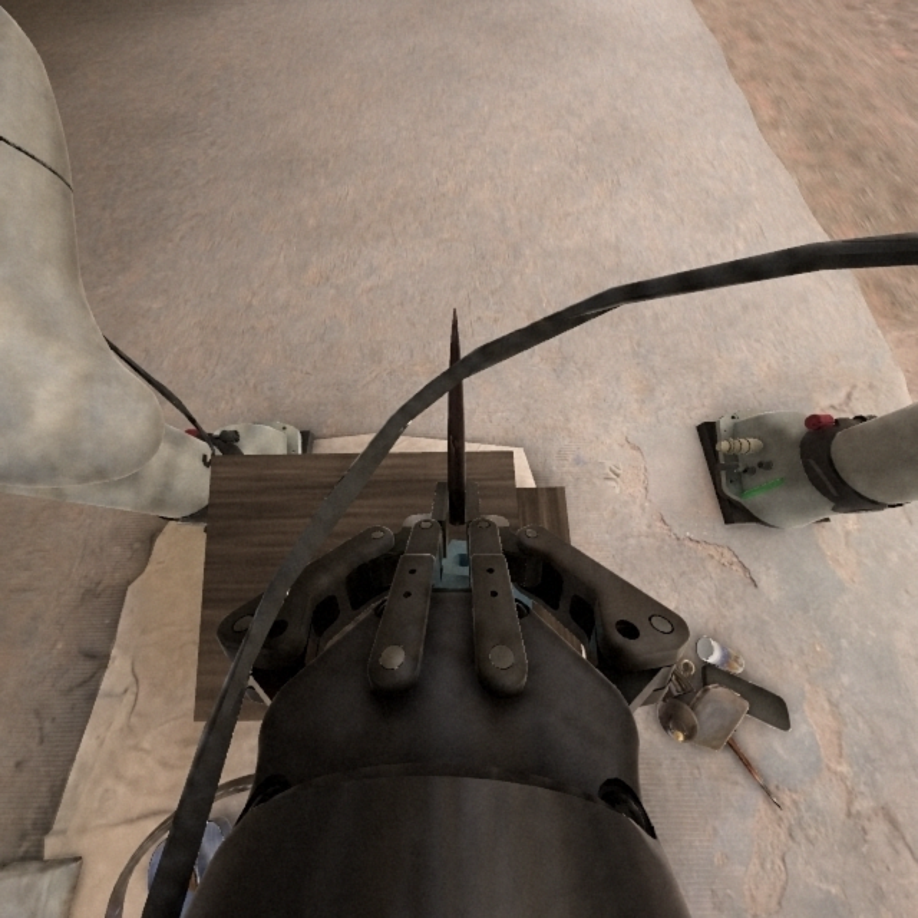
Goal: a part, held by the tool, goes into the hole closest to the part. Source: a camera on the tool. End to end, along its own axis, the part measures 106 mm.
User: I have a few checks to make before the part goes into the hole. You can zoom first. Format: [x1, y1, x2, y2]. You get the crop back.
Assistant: [360, 420, 560, 620]
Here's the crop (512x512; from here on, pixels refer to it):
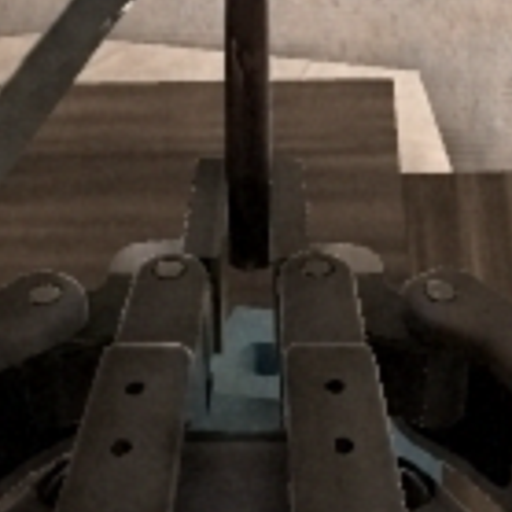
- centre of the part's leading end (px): (250, 256)
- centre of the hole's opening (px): (268, 357)
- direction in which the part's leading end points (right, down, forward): [0.01, 0.88, 0.47]
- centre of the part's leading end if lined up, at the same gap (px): (266, 247)
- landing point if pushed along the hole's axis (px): (252, 369)
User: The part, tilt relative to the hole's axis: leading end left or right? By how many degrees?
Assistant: left, 0.7°
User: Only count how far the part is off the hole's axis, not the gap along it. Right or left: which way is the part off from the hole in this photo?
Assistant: It's off to the left.
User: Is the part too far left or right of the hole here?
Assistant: left
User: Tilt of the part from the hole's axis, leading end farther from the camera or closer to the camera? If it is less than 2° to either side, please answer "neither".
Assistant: farther
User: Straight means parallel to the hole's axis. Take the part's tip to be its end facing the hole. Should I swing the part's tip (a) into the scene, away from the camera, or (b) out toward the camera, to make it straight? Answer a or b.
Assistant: b
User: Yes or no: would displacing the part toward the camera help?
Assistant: No
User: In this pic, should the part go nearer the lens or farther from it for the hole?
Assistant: Farther
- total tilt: 17.4°
